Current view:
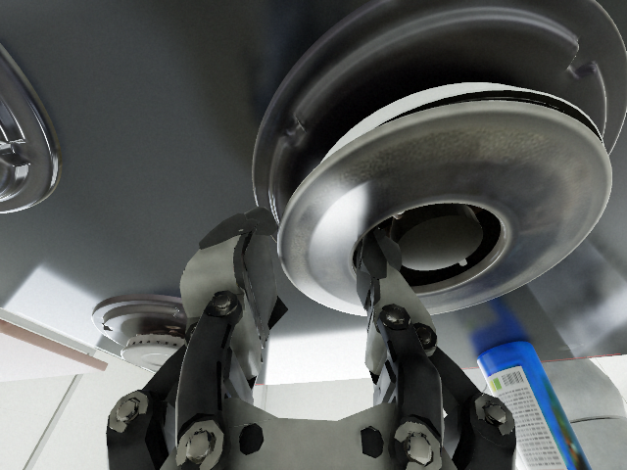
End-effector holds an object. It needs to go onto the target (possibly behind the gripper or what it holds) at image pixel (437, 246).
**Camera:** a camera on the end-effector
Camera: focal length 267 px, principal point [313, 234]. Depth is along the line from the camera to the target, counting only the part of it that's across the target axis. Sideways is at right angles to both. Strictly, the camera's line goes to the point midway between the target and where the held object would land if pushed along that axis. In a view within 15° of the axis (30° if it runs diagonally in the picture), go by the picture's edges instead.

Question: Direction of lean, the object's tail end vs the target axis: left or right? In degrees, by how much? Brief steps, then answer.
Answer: Leading end at [421, 250]
10 mm back along its center line: [427, 267]
If it were straight, that would be at [428, 267]
The difference has a component of 0.5 px left
At about 2.37 px/mm, that's 0.5 / 2.37 = 0.2 mm
Its tail end leans asin(0.2 / 10) = 1° that way, so its leading end points right
Answer: Left, 1°
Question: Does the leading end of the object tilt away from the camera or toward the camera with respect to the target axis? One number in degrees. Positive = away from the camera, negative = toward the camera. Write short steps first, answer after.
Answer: If it were straight, the object would be seen about 54° from end-on
It's seen about 54° from end-on
Its tail end leans 54 - 54 = 0°
Answer: 0
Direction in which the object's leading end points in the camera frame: [0.00, -0.74, 0.67]
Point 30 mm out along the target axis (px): [461, 302]
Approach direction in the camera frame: [-0.01, -0.73, 0.69]
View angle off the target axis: 54°
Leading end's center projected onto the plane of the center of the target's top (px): [420, 246]
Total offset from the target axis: 8.3 mm
